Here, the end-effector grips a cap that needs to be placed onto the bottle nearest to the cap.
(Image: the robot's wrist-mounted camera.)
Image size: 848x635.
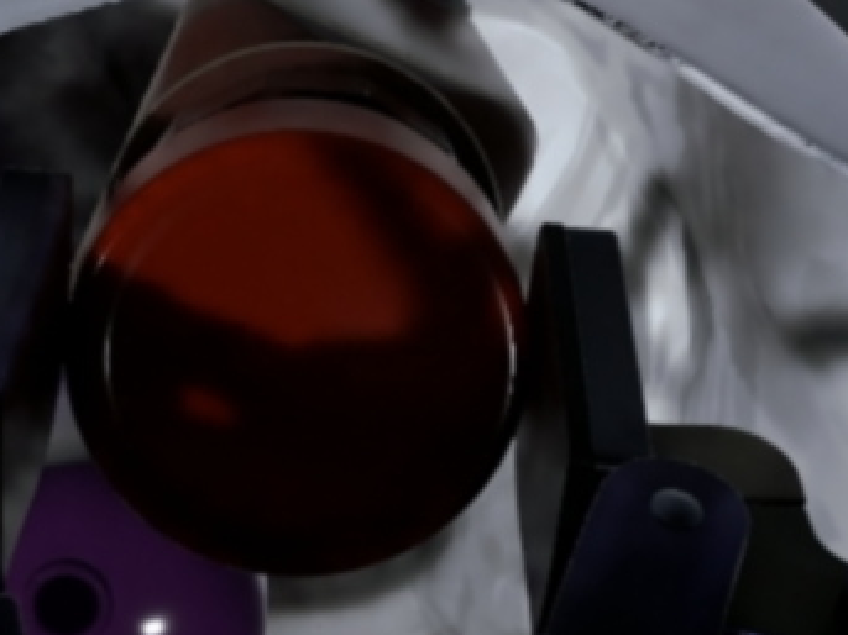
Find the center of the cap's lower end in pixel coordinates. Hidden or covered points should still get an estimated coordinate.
(298, 316)
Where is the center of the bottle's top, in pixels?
(302, 272)
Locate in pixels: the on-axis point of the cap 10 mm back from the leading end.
(297, 348)
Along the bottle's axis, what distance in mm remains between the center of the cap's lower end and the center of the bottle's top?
Unclear from nearly end-on: probably 0 to 6 mm. A look from the side would settle it.
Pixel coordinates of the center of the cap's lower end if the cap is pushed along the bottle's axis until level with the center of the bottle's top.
(298, 308)
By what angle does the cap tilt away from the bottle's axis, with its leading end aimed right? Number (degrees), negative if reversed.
0
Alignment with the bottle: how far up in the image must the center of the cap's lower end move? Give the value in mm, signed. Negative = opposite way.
3.7
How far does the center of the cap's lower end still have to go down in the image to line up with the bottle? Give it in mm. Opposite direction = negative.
-3.7
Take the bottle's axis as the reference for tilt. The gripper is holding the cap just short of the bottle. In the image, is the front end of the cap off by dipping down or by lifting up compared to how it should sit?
up
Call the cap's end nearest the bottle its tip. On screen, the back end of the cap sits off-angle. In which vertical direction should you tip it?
Up
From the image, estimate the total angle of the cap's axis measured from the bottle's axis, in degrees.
2
